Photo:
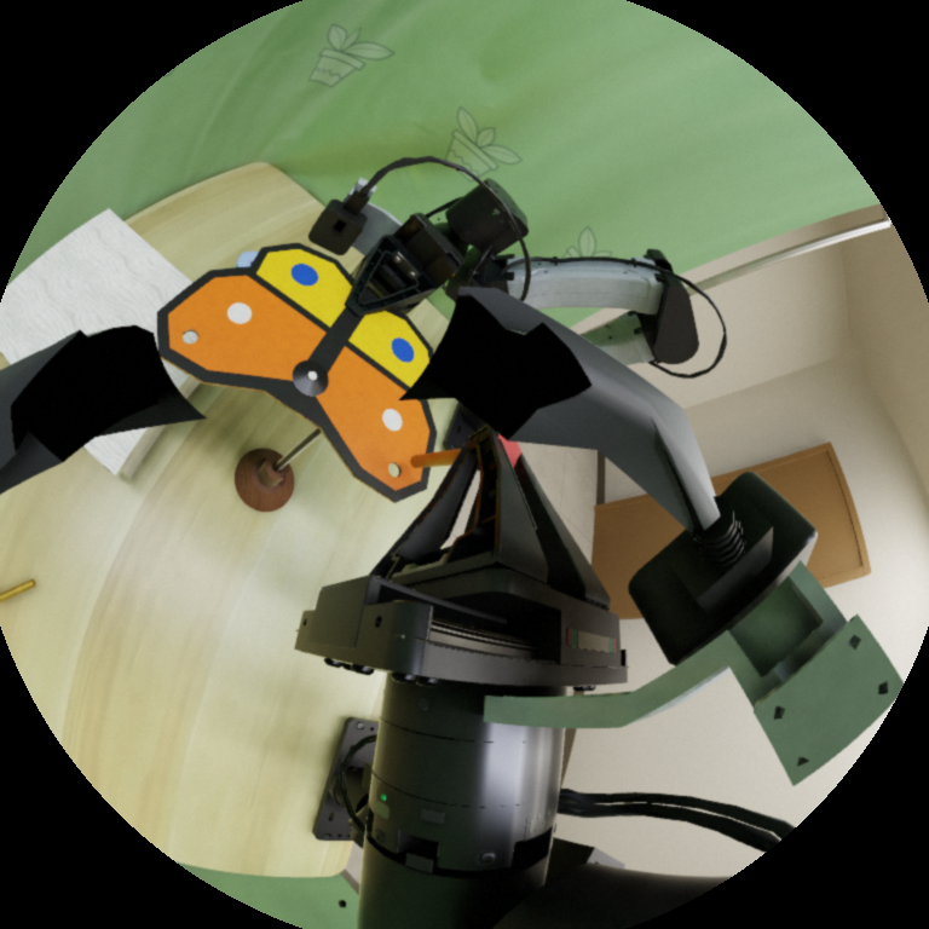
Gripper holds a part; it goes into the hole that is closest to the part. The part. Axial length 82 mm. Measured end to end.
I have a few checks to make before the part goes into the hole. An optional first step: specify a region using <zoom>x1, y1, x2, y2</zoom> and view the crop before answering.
<zoom>360, 380, 490, 510</zoom>
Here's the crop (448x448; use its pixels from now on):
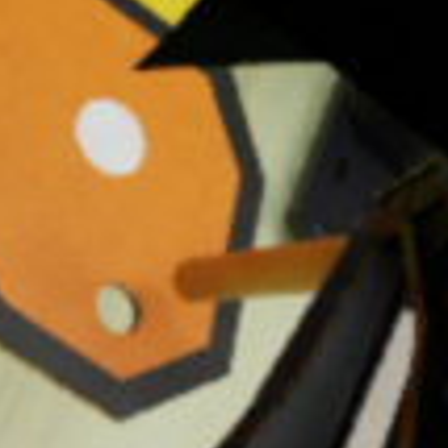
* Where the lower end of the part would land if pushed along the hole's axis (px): (136, 302)
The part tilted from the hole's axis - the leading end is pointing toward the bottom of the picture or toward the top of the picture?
Up
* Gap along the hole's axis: 16 mm
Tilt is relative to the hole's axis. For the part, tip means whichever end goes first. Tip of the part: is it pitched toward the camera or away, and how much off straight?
Away, 13°
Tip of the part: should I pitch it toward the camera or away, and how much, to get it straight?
Toward, 13°
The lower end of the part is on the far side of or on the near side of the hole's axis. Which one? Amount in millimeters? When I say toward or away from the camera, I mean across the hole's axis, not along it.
Far side, 4 mm
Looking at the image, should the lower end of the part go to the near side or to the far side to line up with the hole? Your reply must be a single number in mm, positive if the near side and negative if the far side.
4
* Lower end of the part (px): (188, 280)
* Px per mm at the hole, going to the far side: 4.2
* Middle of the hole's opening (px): (119, 308)
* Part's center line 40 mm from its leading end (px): (315, 267)
